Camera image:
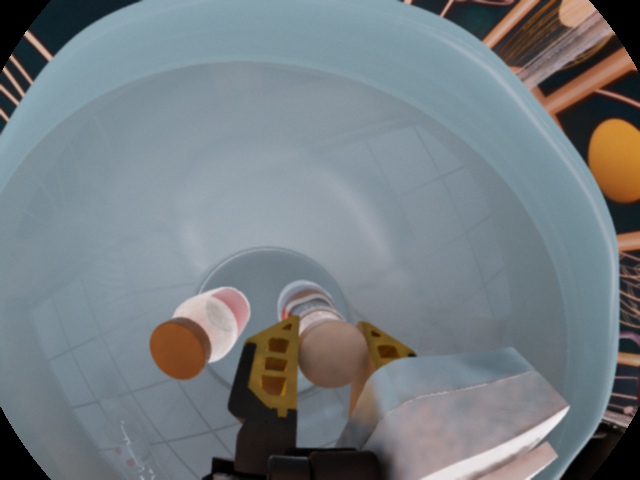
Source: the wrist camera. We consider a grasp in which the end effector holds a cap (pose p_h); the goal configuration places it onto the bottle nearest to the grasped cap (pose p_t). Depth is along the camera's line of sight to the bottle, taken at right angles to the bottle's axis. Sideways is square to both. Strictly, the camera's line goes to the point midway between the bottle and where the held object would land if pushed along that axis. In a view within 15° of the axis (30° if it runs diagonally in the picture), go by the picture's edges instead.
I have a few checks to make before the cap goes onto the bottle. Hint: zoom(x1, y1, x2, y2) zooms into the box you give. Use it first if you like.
zoom(250, 280, 370, 400)
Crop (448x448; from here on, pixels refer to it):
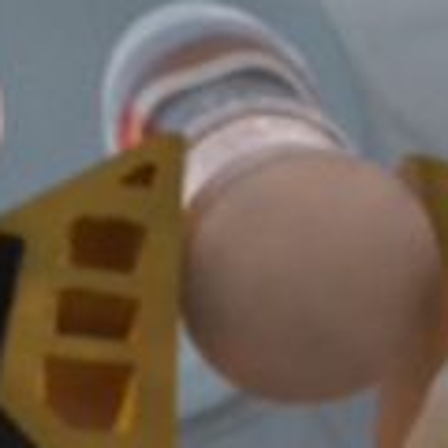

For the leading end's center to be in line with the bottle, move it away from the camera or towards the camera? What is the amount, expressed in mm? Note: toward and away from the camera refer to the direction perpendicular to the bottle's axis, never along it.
0 mm

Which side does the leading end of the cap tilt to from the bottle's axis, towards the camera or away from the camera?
away

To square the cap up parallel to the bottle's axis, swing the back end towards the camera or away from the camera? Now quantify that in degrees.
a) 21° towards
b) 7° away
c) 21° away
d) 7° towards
b
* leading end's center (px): [296, 263]
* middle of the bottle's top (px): [275, 230]
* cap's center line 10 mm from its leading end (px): [309, 278]
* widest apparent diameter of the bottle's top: 207 px
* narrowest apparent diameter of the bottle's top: 190 px
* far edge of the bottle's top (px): [322, 309]
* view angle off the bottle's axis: 20°
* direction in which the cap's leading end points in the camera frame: [-0.15, 0.23, 0.96]
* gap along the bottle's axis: 18 mm
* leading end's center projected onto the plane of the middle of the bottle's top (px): [275, 228]
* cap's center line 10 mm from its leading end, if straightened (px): [309, 287]
